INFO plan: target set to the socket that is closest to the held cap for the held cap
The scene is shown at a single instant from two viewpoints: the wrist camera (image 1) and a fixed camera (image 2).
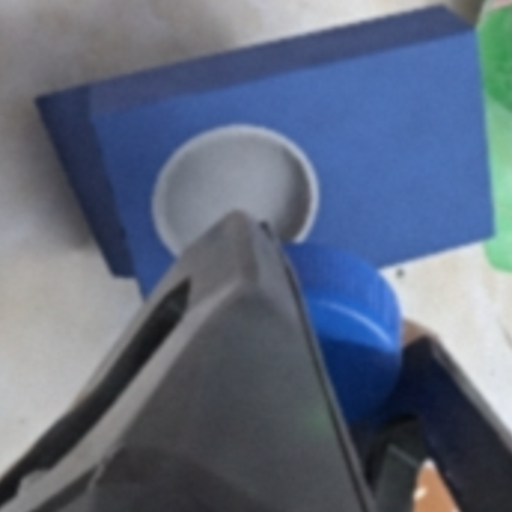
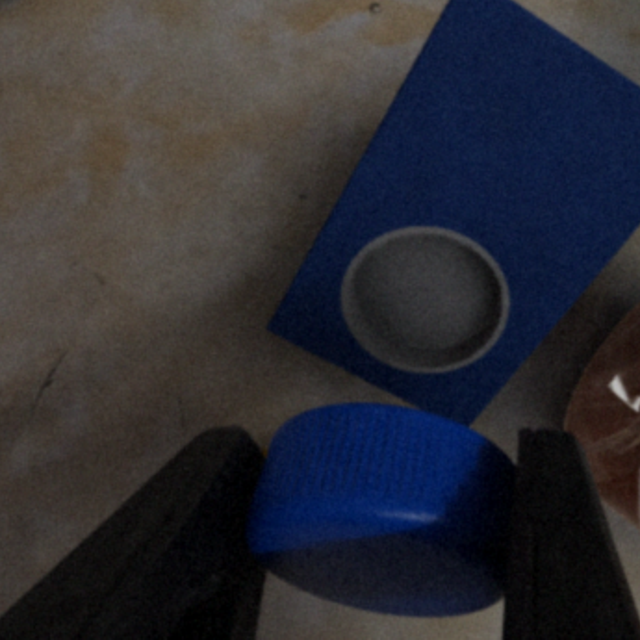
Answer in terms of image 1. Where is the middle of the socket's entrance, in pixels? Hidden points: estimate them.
[236, 203]
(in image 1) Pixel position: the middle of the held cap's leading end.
[302, 319]
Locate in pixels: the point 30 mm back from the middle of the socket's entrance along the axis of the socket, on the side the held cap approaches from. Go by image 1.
[262, 280]
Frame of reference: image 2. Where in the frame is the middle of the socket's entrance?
[424, 304]
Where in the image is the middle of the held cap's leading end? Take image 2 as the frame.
[393, 474]
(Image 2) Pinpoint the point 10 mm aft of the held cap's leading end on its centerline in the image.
[377, 563]
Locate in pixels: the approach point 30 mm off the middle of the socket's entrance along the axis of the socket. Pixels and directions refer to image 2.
[411, 404]
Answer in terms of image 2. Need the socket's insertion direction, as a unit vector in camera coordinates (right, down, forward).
[0.07, -0.44, 0.89]
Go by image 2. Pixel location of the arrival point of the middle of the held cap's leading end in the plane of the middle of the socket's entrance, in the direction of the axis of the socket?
[421, 284]
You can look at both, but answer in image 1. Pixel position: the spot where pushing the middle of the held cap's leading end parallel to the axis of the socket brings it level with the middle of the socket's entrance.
[250, 186]
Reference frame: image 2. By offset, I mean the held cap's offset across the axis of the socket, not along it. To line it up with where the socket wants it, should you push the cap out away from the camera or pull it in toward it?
Push out
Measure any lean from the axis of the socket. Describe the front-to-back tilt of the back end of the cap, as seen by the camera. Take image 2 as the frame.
Leaning away from the camera
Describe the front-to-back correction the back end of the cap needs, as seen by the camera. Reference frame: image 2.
Leaning toward the camera
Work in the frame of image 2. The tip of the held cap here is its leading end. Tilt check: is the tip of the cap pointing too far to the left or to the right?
right
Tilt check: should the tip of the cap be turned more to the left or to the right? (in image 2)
left
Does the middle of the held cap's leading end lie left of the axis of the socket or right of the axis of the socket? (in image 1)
right
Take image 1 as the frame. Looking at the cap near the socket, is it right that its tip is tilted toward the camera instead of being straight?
Yes
